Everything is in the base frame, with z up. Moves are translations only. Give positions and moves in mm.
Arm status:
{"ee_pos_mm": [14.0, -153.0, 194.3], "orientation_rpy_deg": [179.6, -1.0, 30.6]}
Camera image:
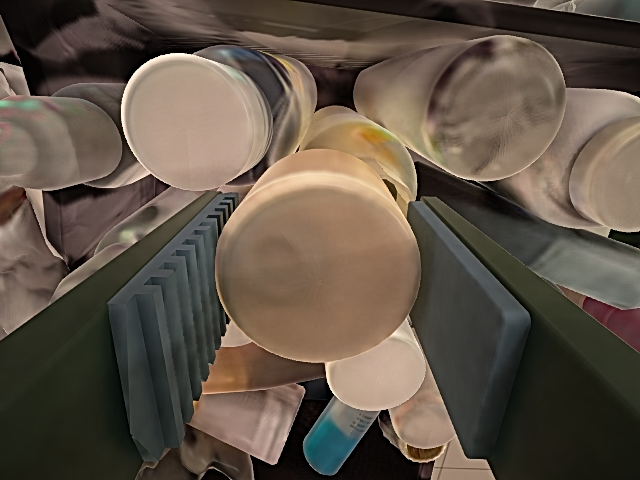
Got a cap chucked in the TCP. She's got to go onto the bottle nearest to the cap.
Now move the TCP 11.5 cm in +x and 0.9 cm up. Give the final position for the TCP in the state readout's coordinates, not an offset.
[129.0, -153.0, 203.3]
